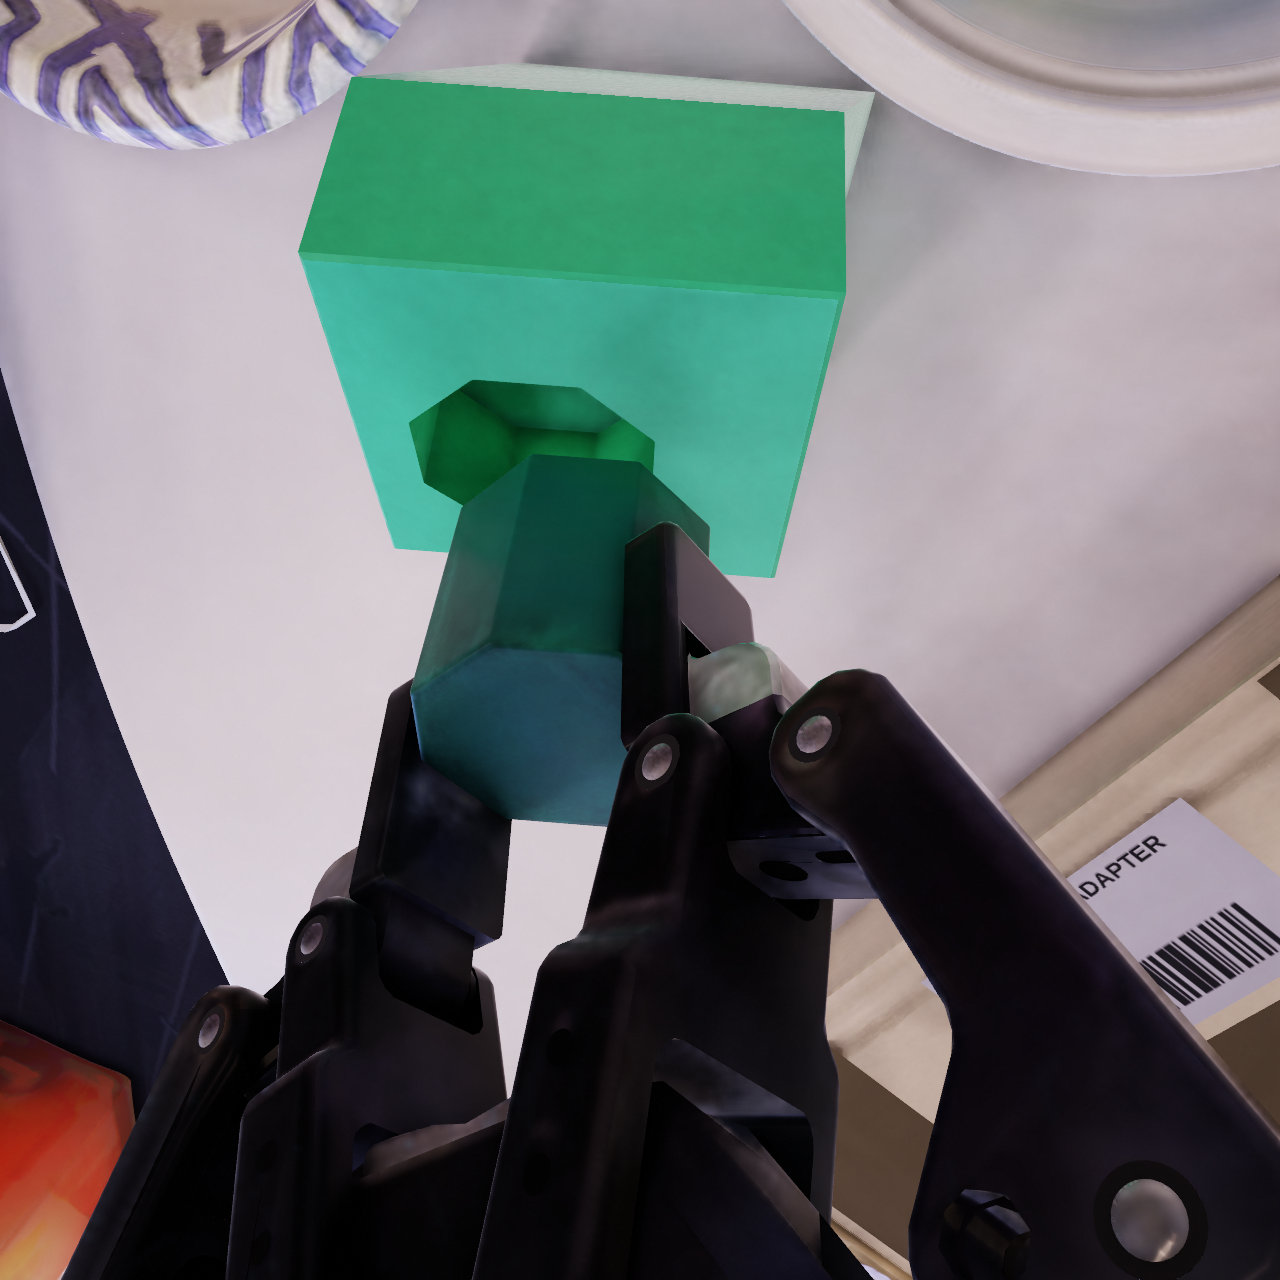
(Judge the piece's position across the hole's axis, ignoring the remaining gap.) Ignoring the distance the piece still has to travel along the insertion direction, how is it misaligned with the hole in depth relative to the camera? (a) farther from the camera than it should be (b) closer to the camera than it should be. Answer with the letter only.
b
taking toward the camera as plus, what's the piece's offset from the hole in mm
+3.8 mm
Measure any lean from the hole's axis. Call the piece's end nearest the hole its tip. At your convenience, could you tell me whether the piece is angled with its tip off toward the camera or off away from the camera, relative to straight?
Away
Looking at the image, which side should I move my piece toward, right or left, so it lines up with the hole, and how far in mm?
Left, 10.3 mm
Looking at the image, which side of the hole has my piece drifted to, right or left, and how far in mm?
Right, 10.3 mm
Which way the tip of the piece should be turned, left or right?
It should be turned to the left.
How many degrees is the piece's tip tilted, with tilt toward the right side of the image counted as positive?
2°
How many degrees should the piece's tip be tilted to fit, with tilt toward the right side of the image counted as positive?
-2°
